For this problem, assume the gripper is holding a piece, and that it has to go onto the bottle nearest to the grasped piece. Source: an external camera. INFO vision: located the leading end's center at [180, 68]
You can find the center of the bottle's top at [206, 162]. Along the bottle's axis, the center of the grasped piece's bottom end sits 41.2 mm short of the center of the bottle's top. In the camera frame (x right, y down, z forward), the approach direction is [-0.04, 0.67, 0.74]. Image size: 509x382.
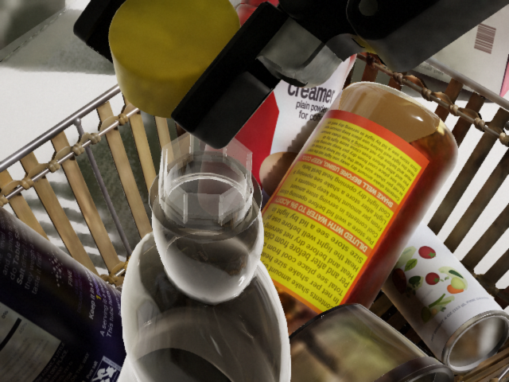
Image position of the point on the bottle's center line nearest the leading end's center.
[207, 57]
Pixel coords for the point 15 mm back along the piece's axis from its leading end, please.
[174, 30]
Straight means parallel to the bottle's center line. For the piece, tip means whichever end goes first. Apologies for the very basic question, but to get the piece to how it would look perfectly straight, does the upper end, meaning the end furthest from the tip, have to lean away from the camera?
Yes
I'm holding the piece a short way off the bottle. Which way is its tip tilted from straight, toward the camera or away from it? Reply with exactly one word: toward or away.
away
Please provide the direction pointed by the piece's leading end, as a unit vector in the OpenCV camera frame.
[0.04, 0.56, 0.83]
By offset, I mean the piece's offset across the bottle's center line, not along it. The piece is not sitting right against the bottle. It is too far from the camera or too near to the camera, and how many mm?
Too near to the camera, by 4.2 mm.
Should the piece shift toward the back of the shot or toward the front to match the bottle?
Toward the back
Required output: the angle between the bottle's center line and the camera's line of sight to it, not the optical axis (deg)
43°
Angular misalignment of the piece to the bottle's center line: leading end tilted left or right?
Right
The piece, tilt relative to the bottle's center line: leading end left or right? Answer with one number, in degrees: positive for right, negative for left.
5
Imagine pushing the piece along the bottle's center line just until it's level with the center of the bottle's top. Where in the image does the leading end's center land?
[181, 173]
